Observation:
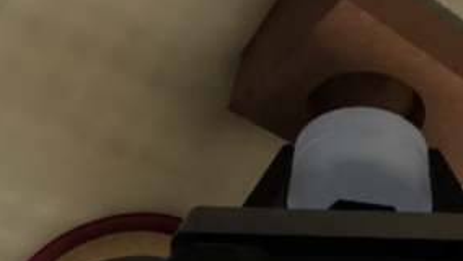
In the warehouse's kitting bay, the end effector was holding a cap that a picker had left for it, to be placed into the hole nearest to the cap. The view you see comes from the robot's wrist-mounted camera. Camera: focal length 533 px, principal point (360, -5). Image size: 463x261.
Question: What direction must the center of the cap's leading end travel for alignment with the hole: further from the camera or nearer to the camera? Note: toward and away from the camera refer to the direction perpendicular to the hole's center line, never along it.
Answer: further
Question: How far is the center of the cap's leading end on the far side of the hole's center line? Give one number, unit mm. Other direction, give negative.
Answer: -8.1
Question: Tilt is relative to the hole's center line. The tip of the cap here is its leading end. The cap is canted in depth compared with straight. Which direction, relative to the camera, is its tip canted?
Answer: Away from the camera
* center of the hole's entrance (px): (364, 114)
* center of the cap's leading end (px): (361, 154)
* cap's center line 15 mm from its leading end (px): (359, 195)
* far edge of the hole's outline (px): (363, 153)
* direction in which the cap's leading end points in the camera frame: [0.02, -0.54, 0.84]
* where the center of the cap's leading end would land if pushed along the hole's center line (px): (363, 98)
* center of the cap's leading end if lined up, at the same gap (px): (362, 170)
